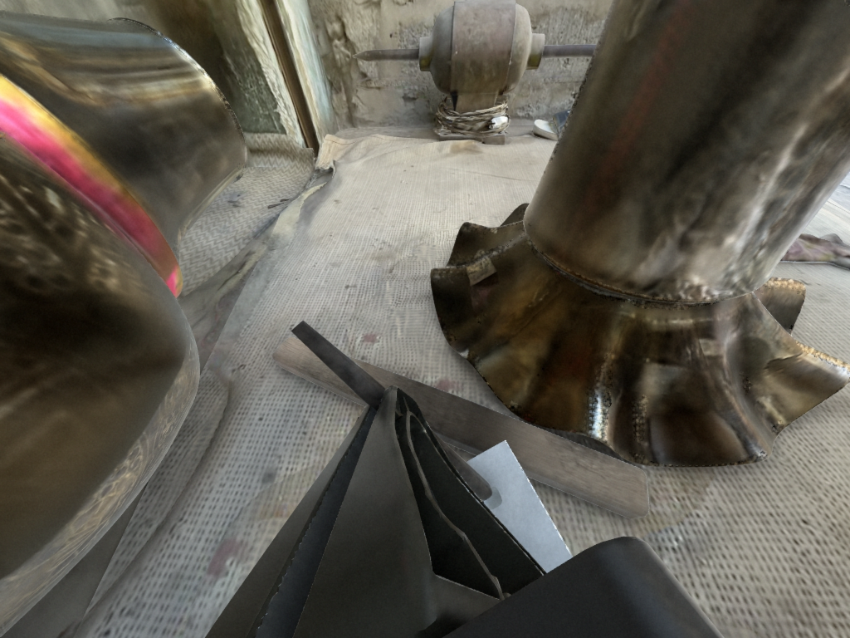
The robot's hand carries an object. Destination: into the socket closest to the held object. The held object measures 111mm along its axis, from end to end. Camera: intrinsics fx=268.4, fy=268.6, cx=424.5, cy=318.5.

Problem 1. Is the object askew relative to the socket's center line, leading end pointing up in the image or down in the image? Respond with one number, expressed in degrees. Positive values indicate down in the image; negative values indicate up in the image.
8
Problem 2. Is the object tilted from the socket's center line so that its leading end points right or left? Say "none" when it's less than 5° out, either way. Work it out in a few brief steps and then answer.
Leading end at [486, 492]
50 mm back along its center line: [418, 432]
If it were straight, that would be at [442, 440]
The difference has a component of 26.3 px left
At about 2.44 px/mm, that's 26.3 / 2.44 = 10.8 mm
Its back end leans asin(10.8 / 50) = 12° that way, so its leading end points right
Answer: Right
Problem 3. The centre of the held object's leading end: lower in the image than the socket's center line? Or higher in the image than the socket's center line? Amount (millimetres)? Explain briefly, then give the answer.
Leading end at [486, 492], socket at [491, 498]
Gap along the axis ≈ 3.7 mm
Pushed straight in, it lands at [488, 495]
Its miss has a component of 3.3 px up in the image
Scale that way ≈ 2.44 px/mm
Offset = 3.3 / 2.44 = 1.4 mm
Answer: 1.4 mm higher
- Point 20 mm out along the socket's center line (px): [477, 480]
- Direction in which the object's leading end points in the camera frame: [0.62, 0.70, 0.35]
